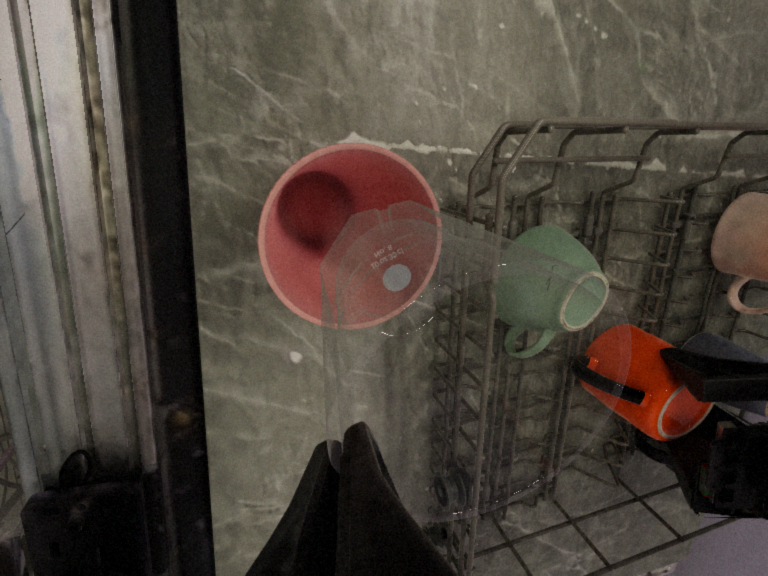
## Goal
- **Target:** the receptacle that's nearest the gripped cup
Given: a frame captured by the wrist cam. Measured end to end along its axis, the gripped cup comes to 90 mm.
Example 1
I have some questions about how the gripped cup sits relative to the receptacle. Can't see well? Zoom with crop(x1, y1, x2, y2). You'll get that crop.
crop(240, 50, 640, 450)
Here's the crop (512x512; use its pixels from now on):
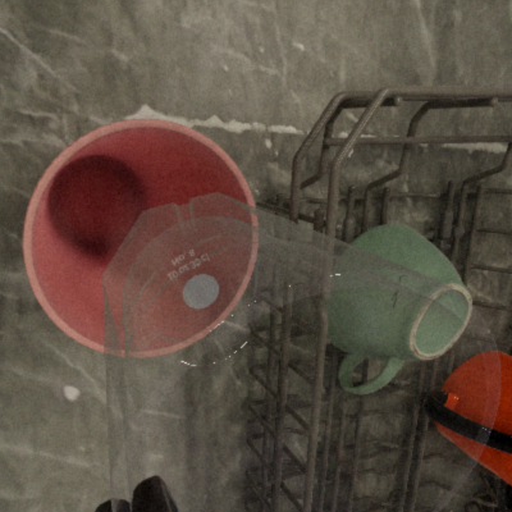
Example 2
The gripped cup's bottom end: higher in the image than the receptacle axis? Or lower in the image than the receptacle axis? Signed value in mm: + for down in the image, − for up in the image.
11.0
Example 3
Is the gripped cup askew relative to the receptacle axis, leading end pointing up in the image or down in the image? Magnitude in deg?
8° up
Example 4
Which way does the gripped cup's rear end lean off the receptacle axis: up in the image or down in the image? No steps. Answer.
Down
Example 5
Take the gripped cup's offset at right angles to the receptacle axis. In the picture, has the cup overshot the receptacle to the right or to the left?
It has overshot to the right.
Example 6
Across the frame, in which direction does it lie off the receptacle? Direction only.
right
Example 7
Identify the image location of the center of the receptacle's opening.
(149, 247)
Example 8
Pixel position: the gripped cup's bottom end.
(195, 284)
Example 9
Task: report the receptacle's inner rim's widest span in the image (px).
227
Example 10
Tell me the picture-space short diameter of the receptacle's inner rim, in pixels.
216
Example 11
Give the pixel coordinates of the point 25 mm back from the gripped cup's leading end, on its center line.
(218, 316)
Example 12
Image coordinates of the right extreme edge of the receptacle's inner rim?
(252, 240)
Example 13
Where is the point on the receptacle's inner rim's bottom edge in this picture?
(151, 351)
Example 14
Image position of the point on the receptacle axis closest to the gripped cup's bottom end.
(160, 256)
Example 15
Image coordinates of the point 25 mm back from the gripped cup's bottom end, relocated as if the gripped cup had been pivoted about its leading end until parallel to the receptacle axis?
(222, 305)
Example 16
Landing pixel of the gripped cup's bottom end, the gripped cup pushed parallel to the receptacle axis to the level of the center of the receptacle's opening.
(182, 273)
